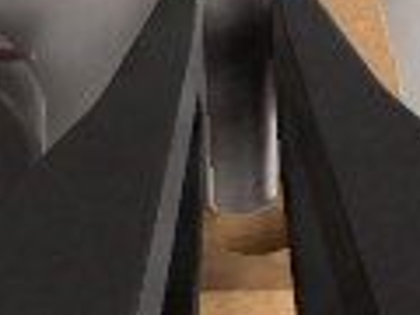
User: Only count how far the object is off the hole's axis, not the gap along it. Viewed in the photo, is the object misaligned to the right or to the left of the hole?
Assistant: Left
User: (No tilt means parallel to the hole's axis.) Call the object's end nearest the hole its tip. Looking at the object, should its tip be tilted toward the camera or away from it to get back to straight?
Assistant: away
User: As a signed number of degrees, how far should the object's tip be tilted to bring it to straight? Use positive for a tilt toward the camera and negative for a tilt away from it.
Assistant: -3°
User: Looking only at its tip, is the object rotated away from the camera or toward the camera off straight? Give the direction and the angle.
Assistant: Toward the camera, 3°
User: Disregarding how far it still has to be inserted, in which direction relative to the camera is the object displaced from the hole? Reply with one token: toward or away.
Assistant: away
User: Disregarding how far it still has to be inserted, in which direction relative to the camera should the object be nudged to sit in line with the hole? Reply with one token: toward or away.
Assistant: toward
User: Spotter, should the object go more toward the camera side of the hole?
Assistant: Yes
